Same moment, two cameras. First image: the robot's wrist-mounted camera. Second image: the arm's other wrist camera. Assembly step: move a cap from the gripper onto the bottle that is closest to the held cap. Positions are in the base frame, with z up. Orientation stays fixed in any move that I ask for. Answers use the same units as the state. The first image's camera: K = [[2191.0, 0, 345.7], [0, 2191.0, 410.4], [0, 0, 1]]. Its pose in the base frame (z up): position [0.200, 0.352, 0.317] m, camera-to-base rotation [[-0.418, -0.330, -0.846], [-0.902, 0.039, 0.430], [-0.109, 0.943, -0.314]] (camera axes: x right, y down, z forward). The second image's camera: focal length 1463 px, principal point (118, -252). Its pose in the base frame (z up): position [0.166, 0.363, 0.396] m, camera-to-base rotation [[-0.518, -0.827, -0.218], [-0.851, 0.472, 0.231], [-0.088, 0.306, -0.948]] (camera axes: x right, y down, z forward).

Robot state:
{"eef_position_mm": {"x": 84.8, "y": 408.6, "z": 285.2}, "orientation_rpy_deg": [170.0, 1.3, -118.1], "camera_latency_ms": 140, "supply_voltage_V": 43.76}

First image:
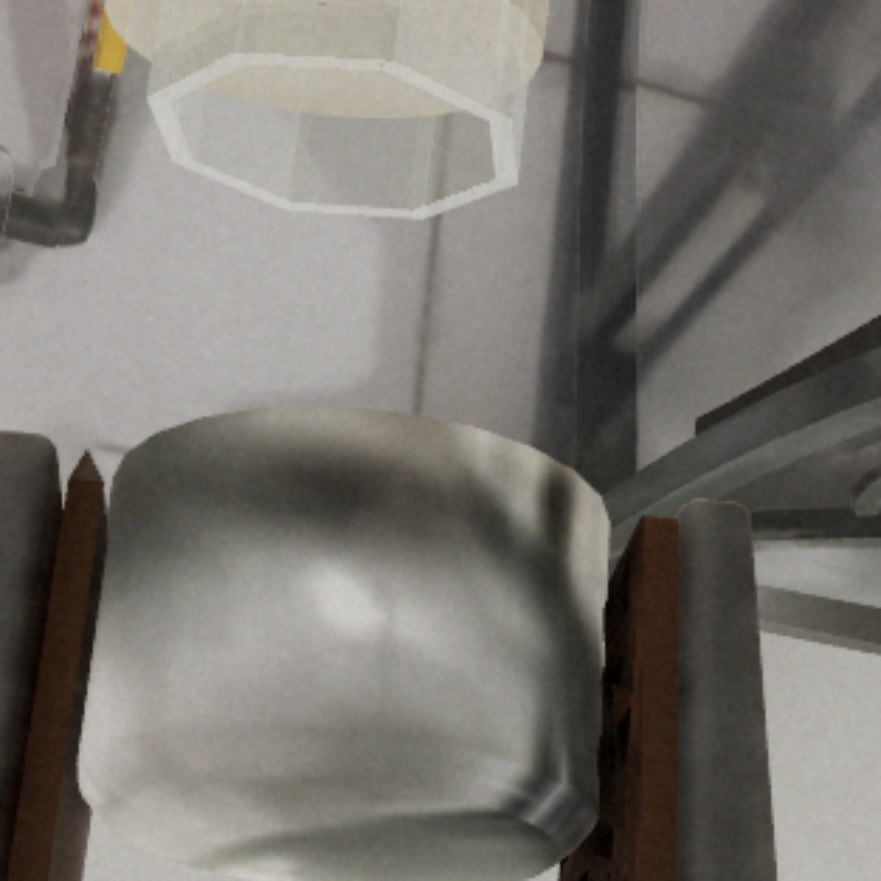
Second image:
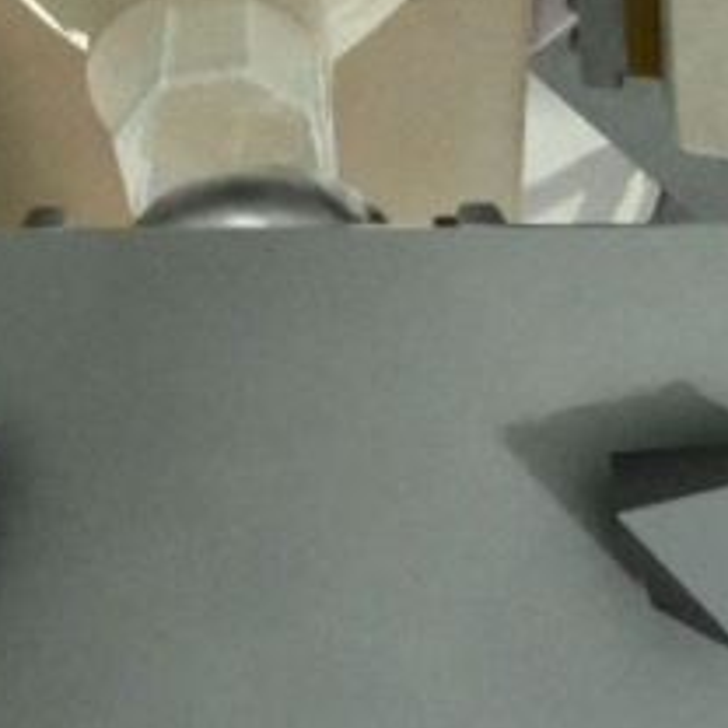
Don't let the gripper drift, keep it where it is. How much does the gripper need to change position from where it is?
{"x": 0.0, "y": 0.0, "z": 0.0}

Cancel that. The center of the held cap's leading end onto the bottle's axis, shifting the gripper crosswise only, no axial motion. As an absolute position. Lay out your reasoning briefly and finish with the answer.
Now at {"x": 84.8, "y": 408.6, "z": 285.2}
Move by {"x": 1.8, "y": 3.6, "z": 0.0}
x: 84.8 + 1.8 = 86.6
y: 408.6 + 3.6 = 412.2
z: 285.2 + 0.0 = 285.2
=> {"x": 86.6, "y": 412.2, "z": 285.2}
